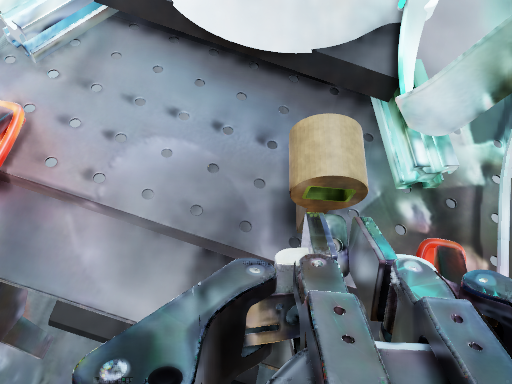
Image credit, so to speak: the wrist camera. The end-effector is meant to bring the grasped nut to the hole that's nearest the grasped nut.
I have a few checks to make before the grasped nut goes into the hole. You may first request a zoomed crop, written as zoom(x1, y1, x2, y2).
zoom(280, 170, 380, 270)
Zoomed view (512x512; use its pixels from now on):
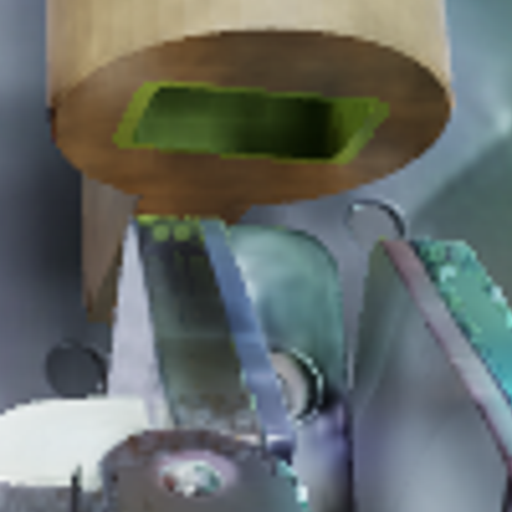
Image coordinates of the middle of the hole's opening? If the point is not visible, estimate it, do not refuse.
(249, 124)
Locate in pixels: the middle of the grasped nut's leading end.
(255, 233)
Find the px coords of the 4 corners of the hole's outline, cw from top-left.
(158, 85), (377, 104), (334, 161), (126, 143)
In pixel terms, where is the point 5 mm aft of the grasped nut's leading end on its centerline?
(259, 294)
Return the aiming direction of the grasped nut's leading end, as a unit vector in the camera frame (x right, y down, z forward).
[0.00, -0.93, 0.37]
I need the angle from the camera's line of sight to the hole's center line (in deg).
63
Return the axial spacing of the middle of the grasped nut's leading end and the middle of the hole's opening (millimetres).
8.5
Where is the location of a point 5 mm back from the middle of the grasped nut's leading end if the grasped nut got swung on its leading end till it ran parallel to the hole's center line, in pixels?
(259, 291)
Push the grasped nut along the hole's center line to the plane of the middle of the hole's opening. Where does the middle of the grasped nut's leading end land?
(250, 137)
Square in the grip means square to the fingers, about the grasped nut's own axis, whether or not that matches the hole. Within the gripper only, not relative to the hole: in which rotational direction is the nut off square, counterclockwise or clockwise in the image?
Clockwise
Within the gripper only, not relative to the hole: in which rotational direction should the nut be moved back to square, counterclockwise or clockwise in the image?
Counterclockwise
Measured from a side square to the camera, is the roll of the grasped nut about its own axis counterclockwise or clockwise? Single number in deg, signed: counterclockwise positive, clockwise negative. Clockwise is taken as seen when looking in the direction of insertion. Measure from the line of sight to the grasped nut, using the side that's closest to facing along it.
-21
